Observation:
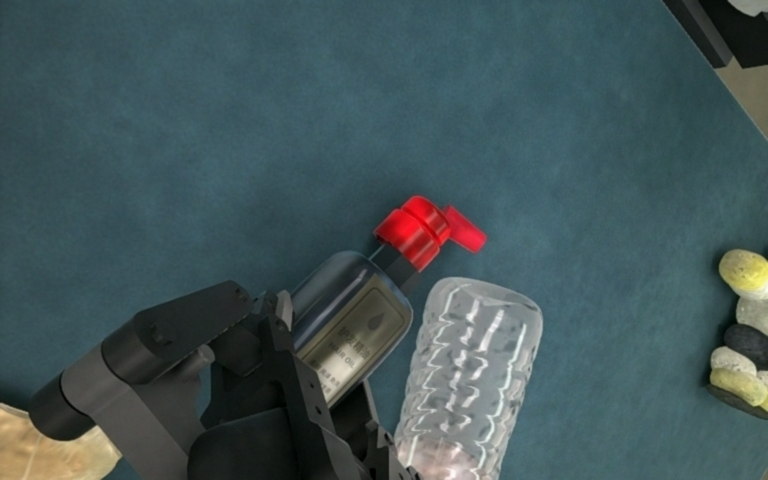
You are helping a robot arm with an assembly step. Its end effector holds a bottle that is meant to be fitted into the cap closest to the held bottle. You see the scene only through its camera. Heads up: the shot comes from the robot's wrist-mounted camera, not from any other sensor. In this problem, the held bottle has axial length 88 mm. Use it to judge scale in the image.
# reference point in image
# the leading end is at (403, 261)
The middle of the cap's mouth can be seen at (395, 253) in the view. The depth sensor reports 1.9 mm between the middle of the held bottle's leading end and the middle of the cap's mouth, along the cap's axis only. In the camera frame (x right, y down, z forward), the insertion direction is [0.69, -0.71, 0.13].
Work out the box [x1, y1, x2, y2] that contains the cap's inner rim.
[375, 233, 414, 272]
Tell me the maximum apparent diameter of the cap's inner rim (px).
54 px
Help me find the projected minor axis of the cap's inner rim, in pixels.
7 px
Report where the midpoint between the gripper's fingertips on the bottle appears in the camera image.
(309, 352)
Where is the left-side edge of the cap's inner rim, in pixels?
(375, 234)
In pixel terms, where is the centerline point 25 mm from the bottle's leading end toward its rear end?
(366, 299)
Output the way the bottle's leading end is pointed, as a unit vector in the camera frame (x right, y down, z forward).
[0.70, -0.69, 0.20]
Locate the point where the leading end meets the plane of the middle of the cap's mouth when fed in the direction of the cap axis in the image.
(405, 258)
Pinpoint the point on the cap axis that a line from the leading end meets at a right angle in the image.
(392, 255)
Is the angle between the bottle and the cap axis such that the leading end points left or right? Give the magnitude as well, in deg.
right, 1°
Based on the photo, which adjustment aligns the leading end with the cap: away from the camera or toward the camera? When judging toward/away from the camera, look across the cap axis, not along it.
away
